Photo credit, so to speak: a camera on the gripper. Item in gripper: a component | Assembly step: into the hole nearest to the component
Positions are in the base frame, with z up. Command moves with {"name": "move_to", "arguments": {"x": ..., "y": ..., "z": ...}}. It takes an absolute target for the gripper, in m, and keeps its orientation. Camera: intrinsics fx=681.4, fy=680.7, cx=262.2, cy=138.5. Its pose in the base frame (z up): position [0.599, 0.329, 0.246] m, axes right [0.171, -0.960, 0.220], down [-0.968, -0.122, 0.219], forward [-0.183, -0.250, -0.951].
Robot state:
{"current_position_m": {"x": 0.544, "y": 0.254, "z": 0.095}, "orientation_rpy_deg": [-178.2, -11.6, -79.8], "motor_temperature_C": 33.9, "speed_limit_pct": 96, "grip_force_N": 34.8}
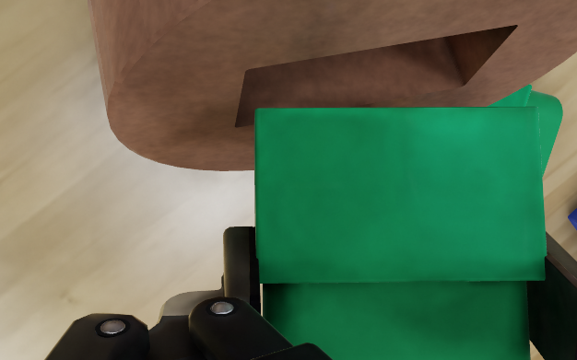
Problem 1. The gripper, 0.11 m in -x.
{"name": "move_to", "arguments": {"x": 0.434, "y": 0.254, "z": 0.095}}

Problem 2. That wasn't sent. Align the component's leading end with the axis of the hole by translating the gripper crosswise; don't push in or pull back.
{"name": "move_to", "arguments": {"x": 0.544, "y": 0.255, "z": 0.095}}
